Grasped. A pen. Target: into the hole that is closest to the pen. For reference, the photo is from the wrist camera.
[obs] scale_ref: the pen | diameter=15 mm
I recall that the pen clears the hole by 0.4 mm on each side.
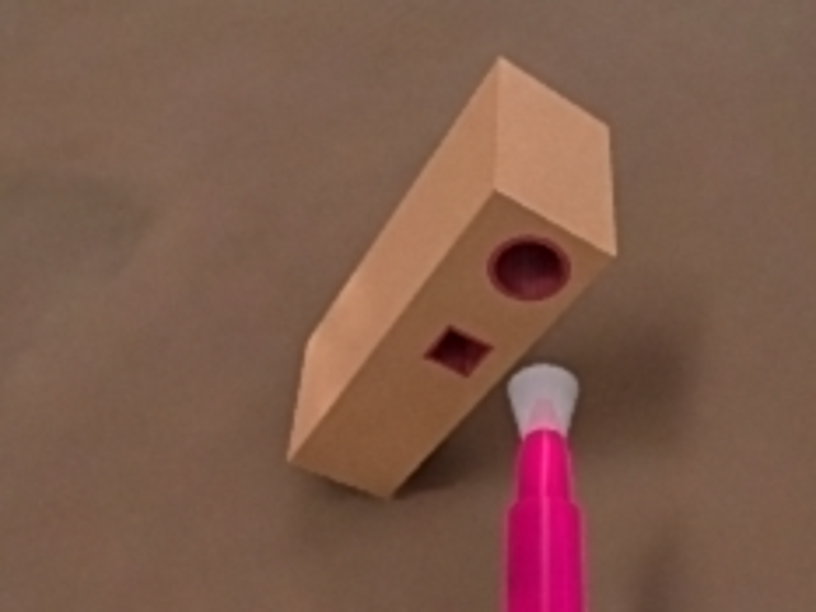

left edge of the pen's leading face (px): (510, 382)
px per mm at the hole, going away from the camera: 3.4

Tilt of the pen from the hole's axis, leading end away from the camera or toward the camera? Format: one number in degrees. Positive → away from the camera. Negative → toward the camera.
-1

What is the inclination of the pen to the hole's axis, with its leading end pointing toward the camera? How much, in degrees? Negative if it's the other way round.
1

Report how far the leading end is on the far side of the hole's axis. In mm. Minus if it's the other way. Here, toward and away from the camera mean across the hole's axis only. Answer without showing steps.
1.6
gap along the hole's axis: 33.5 mm
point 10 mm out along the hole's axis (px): (528, 300)
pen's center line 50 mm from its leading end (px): (544, 582)
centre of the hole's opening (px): (528, 269)
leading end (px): (543, 382)
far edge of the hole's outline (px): (529, 295)
